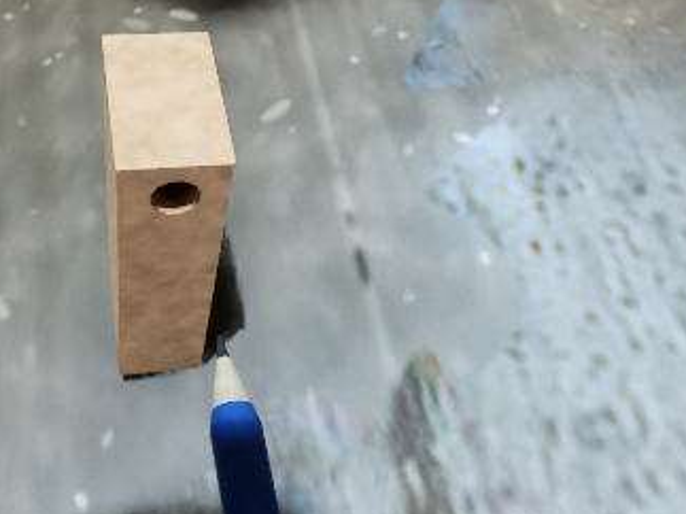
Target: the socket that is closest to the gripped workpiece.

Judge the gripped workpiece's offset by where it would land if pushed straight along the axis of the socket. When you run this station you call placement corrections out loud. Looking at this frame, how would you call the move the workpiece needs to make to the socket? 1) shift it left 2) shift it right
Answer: 1

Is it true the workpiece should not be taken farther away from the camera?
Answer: Yes

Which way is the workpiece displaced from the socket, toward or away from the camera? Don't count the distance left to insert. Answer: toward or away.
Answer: away

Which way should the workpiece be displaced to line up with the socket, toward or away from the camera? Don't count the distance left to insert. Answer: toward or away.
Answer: toward
